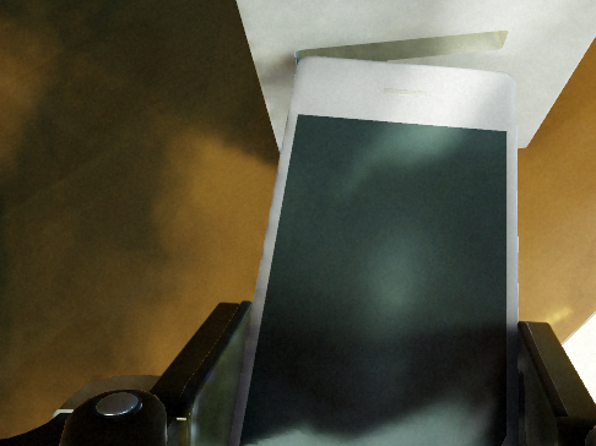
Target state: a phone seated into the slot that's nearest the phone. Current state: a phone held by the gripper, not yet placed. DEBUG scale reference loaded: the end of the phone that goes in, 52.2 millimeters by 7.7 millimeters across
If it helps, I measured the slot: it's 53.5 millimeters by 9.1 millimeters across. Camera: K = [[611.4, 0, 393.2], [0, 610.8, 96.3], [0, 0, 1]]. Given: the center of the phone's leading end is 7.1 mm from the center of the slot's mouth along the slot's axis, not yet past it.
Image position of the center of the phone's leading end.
(407,69)
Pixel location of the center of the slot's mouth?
(402,49)
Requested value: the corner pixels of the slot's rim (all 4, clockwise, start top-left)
(293,50), (509,29), (501,49), (297,69)
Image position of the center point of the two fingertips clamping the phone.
(381,349)
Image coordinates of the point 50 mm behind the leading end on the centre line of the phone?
(390,279)
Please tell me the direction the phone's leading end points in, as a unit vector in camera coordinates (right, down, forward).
[0.08, -0.88, 0.46]
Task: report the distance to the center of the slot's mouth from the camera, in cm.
15.4 cm
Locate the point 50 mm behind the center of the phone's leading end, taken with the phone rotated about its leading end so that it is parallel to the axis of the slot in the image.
(446,277)
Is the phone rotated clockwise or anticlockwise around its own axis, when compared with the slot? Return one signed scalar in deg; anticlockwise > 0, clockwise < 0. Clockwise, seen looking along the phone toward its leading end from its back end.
1
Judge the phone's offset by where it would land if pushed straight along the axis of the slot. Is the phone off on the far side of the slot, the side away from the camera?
No
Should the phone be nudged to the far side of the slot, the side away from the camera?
Yes
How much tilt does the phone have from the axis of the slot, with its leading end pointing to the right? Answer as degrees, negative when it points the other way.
13
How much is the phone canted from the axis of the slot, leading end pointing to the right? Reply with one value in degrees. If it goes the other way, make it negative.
13
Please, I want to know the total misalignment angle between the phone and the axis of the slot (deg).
13 degrees
